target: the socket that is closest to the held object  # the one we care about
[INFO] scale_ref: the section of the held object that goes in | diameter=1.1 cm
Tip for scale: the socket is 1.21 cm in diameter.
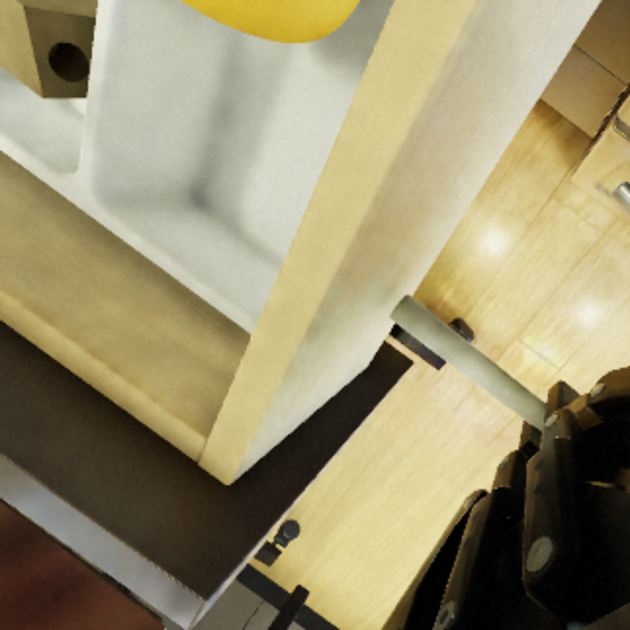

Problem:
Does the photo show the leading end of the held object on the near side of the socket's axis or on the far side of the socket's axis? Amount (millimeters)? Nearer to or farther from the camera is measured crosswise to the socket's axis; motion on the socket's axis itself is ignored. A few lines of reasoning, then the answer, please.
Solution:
Leading end at (397, 305), socket at (69, 63)
Gap along the axis ≈ 137.6 mm
Pushed straight in, it lands at (82, 56)
Its miss has a component of 6.8 px to the far side
Scale that way ≈ 3.67 px/mm
Offset = 6.8 / 3.67 = 1.9 mm
Answer: far side, 1.9 mm
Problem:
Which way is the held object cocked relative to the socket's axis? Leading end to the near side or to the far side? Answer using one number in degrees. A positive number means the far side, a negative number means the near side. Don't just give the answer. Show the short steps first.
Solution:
If it were straight, the held object would be seen about 81° from end-on
It's seen about 85° from end-on
Its rear end leans 85 - 81 = 4° to the far side, so its leading end points to the near side
Answer: -4
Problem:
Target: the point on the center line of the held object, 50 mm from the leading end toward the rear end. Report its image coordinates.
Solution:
(505, 389)
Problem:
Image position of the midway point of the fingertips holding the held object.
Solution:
(559, 409)
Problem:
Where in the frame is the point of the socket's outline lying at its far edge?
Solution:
(86, 76)
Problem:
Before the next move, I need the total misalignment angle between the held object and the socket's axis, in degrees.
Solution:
4°
